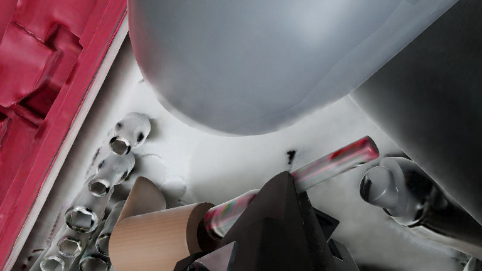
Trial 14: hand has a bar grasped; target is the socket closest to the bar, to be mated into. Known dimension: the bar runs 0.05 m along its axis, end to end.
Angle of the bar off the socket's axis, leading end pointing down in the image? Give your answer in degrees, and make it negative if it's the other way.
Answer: +12.7
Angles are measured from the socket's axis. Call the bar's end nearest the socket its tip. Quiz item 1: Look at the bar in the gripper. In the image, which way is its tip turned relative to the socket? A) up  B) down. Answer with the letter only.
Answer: B
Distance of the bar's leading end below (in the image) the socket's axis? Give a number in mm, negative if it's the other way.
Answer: -2.5
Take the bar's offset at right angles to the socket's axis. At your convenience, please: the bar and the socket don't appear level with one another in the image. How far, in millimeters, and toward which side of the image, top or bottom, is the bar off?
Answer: Toward the top, 2.5 mm
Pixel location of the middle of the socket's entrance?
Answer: [209, 235]
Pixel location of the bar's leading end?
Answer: [213, 225]
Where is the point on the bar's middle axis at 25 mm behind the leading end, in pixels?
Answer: [284, 192]
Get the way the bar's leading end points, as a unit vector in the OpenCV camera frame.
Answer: [-0.76, 0.46, 0.45]
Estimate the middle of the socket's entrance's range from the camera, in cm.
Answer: 10.3 cm
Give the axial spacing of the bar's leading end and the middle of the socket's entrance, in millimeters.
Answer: 2.3
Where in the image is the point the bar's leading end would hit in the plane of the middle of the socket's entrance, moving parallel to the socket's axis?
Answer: [207, 226]
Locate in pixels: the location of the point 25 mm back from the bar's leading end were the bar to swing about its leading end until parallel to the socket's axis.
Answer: [290, 213]
